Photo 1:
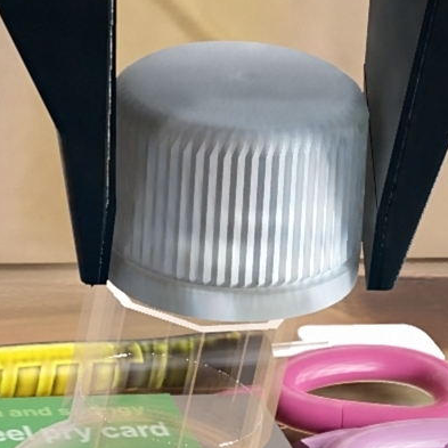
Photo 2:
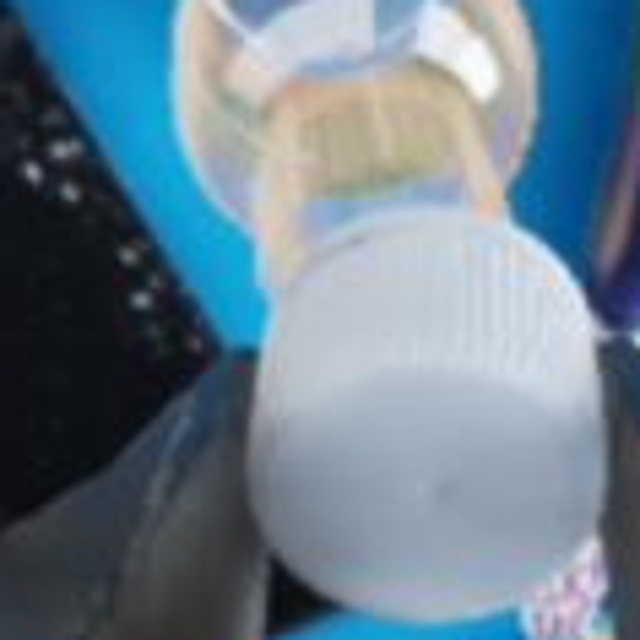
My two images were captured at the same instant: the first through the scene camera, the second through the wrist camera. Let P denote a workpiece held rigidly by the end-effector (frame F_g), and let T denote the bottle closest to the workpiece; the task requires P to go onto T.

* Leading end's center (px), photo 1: (229,265)

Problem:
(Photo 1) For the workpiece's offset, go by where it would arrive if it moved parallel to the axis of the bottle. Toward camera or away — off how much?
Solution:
4.6 mm toward the camera.

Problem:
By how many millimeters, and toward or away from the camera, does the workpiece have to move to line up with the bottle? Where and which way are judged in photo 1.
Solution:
4.6 mm away from the camera.
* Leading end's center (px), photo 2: (428,346)
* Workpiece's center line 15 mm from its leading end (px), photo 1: (235,152)
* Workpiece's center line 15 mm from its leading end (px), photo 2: (426,440)

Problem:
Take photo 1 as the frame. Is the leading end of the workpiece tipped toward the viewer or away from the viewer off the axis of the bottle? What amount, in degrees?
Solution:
0°
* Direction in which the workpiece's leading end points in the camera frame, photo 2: [-0.01, -0.43, 0.90]
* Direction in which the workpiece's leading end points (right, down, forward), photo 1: [-0.05, 0.89, 0.45]
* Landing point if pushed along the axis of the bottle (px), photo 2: (421,315)
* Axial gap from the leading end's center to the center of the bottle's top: 5.4 mm
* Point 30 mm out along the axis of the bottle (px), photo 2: (433,470)
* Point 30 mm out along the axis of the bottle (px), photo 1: (243,62)
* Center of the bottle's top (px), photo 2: (392,275)

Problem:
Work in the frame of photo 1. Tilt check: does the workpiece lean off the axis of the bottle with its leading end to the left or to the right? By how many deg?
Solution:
8° right
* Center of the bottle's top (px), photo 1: (196,281)
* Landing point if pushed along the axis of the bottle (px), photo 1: (220,303)

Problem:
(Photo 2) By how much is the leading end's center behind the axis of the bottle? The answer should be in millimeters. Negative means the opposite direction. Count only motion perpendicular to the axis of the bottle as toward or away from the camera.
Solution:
+5.5

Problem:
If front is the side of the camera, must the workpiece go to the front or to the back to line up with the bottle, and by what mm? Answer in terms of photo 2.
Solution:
To the front, 5.5 mm.
